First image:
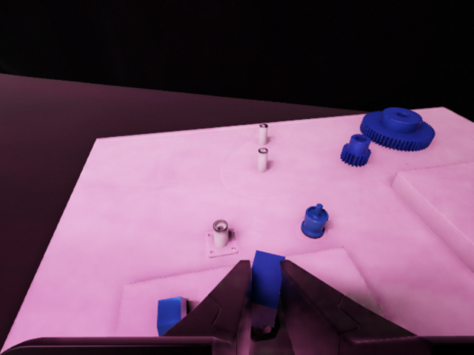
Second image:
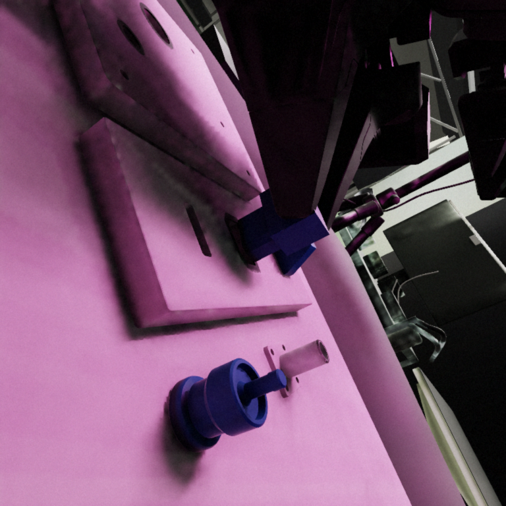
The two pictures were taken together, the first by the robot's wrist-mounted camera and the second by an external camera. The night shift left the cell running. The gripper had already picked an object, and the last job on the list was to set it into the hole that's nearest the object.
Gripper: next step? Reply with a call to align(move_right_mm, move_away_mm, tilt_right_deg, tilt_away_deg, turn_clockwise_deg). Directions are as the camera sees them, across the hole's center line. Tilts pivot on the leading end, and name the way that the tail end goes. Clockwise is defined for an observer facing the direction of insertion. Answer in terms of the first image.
align(-0.5, -0.5, 1, 0, -27)

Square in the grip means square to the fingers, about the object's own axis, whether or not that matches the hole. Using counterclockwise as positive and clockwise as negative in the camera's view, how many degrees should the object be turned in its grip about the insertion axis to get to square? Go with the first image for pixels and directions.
+16°

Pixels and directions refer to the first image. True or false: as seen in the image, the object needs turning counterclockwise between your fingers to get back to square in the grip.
True
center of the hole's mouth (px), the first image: (260, 311)
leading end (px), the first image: (262, 308)
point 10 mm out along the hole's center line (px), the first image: (262, 301)
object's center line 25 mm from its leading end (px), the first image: (265, 279)
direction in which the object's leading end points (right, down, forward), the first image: [0.02, 0.77, 0.64]
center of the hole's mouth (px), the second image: (241, 241)
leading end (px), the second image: (245, 238)
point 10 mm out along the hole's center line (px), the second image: (265, 228)
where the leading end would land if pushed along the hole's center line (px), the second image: (240, 241)
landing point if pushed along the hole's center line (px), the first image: (261, 310)
